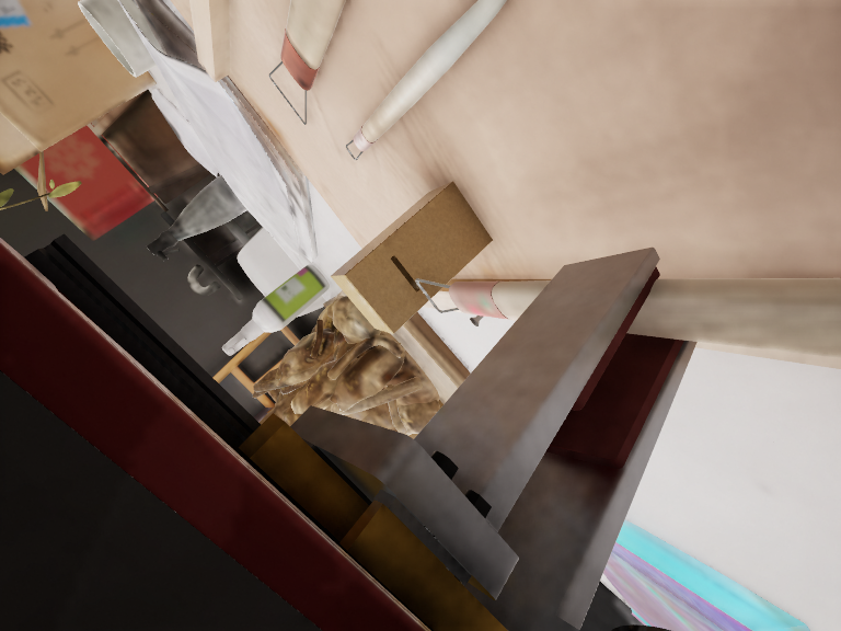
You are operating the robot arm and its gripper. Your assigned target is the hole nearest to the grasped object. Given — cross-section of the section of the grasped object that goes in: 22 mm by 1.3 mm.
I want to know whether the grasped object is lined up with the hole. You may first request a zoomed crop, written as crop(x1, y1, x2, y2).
crop(310, 210, 490, 390)
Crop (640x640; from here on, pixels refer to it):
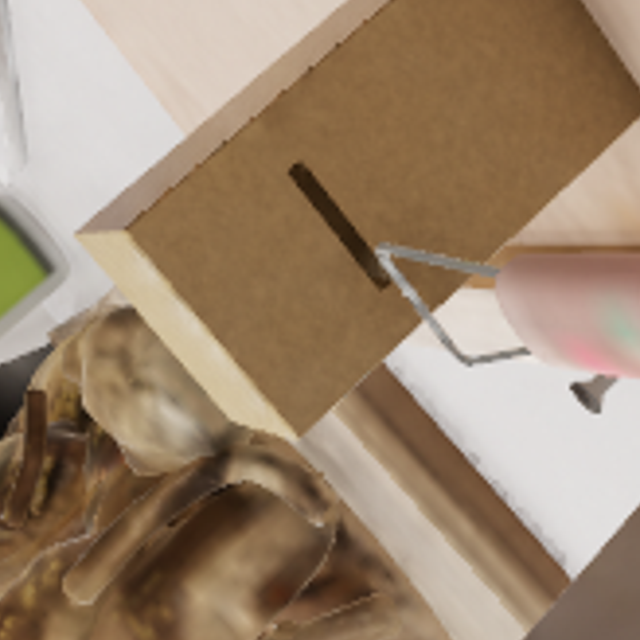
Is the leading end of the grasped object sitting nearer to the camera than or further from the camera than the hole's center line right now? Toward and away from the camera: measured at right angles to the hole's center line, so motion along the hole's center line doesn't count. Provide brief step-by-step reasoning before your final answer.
Leading end at (417, 305), hole at (341, 226)
Gap along the axis ≈ 22.1 mm
Pushed straight in, it lands at (357, 300)
Its miss has a component of 17.1 px further from the camera
Scale that way ≈ 6.11 px/mm
Offset = 17.1 / 6.11 = 2.8 mm
So: Further
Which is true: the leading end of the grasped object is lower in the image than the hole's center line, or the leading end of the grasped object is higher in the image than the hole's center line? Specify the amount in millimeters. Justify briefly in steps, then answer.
Leading end at (417, 305), hole at (341, 226)
Gap along the axis ≈ 22.1 mm
Pushed straight in, it lands at (357, 300)
Its miss has a component of 73.3 px toward the bottom of the picture
Scale that way ≈ 6.6 px/mm
Offset = 73.3 / 6.6 = 11.1 mm
So: 11.1 mm lower
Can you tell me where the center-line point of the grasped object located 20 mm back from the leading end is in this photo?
(483, 308)
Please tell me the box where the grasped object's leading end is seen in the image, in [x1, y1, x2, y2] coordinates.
[370, 245, 462, 363]
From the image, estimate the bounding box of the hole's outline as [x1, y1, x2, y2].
[286, 158, 395, 293]
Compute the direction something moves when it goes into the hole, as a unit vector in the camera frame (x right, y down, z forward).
[-0.40, -0.07, 0.91]
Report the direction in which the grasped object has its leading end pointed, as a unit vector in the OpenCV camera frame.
[-0.41, -0.07, 0.91]
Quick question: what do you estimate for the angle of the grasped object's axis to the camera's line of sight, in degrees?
25
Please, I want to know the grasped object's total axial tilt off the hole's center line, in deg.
1
